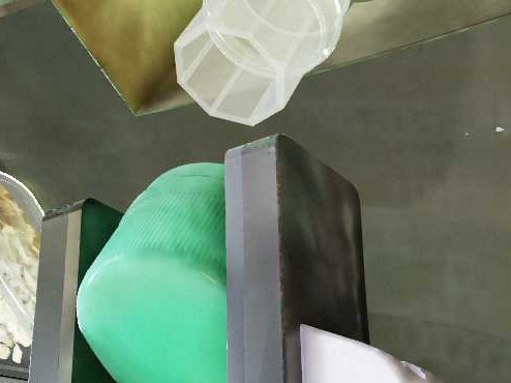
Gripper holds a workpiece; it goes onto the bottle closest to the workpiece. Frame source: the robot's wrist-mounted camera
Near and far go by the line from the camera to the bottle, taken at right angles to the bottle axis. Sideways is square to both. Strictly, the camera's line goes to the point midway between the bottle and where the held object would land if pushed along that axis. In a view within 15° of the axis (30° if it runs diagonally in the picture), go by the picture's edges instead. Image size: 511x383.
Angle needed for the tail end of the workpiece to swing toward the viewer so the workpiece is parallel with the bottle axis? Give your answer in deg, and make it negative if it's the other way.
-12.2
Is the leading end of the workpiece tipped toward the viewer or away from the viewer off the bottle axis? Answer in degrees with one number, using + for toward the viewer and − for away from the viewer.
-12.2
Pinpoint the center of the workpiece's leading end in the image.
(223,241)
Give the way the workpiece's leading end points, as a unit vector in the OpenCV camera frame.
[0.29, -0.53, 0.80]
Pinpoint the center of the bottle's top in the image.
(228,75)
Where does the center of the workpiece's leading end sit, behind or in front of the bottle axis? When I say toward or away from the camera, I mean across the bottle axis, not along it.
in front
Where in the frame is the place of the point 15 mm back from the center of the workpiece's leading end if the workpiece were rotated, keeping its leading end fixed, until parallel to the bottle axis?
(176,323)
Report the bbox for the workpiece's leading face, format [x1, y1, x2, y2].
[137, 161, 313, 313]
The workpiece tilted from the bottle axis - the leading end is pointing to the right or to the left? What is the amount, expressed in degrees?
0.0°
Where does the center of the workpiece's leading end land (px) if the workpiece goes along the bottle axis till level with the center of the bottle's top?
(309,89)
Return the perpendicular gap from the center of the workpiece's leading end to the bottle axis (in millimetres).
14.4
